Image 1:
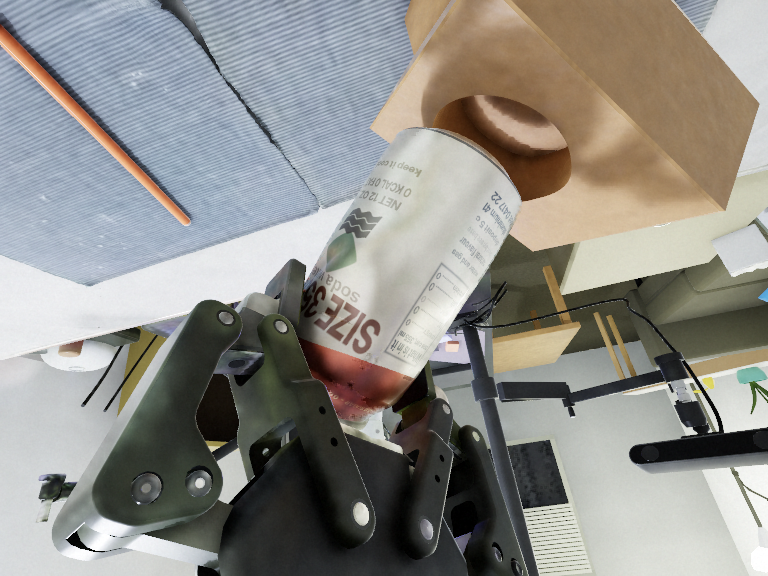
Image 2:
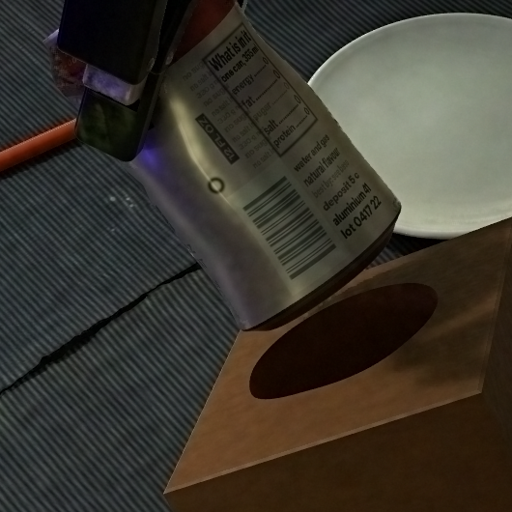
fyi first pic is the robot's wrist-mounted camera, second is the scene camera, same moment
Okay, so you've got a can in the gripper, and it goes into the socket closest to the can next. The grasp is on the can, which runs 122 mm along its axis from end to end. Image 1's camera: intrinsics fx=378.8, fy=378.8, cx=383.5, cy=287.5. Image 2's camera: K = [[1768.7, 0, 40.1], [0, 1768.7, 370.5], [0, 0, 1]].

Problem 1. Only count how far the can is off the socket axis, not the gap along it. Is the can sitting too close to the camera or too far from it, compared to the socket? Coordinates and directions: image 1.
Too close
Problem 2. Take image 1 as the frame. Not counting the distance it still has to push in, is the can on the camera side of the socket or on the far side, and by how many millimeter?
On the camera side, 6 mm.
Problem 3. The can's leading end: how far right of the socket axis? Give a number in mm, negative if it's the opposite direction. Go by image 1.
-11
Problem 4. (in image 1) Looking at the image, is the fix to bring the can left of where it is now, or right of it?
The fix is to bring it right.
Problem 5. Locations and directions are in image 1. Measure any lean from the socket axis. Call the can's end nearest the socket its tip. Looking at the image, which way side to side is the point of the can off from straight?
Right
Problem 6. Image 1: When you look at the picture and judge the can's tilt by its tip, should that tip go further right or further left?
The tip should go further left.
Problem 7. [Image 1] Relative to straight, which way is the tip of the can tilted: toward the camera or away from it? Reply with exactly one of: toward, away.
toward
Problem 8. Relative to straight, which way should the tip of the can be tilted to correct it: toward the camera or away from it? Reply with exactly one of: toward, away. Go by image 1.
away
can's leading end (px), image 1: x=465, y=168
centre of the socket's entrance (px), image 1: x=497, y=157
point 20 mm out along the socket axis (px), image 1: x=480, y=190
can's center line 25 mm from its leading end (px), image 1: x=435, y=213
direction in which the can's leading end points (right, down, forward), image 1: [0.56, -0.83, 0.03]
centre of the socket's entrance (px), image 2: x=339, y=340
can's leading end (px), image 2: x=328, y=280
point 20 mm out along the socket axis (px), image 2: x=313, y=289
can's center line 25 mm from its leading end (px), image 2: x=283, y=223
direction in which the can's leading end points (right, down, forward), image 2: [0.63, 0.76, 0.15]
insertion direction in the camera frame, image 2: [0.47, 0.83, 0.29]
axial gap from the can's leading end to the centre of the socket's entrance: 17 mm
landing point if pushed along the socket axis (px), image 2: x=349, y=322
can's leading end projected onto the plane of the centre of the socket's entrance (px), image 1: x=480, y=140
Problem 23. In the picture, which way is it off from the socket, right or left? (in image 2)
right
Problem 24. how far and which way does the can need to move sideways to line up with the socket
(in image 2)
6 mm left
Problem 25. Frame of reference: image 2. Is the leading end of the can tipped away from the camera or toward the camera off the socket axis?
toward
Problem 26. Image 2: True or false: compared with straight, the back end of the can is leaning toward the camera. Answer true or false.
false
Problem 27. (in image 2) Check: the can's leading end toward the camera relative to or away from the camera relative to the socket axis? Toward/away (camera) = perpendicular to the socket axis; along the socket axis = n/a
away
